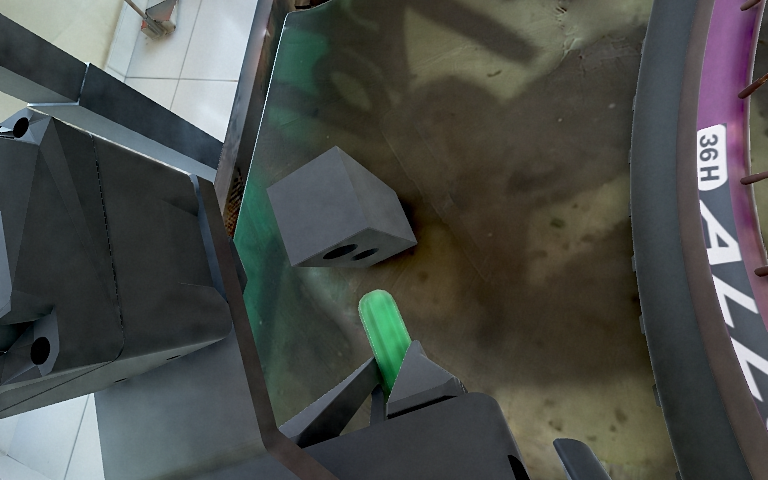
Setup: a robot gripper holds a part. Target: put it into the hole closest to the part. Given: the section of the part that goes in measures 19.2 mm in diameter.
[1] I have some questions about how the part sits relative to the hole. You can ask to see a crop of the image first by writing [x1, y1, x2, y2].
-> [270, 180, 440, 350]
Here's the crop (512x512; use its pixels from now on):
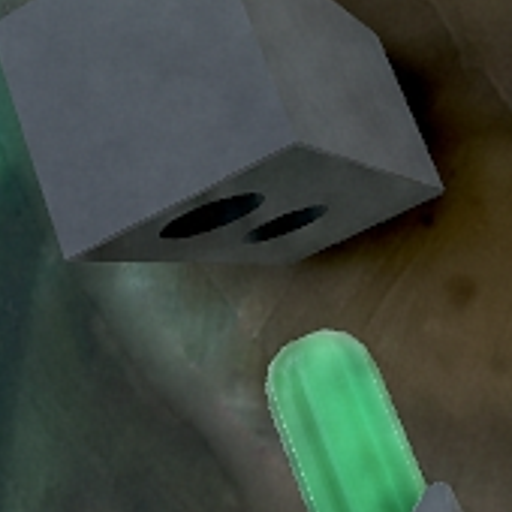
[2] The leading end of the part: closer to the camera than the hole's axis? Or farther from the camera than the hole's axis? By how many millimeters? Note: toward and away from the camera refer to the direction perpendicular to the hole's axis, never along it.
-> Hard to tell from this view: probably between 13 mm closer and 3 mm closer. I'd look again from closer, or from another side.
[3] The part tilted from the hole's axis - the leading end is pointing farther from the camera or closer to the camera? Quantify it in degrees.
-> farther, 2 degrees
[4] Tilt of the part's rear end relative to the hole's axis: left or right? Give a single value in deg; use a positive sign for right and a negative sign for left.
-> 0
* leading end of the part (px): (303,337)
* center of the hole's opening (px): (213,216)
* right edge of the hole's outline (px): (265,197)
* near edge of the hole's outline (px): (206,203)
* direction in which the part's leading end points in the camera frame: [-0.38, -0.89, 0.25]
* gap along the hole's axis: 27 mm
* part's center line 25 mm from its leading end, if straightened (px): (357,477)
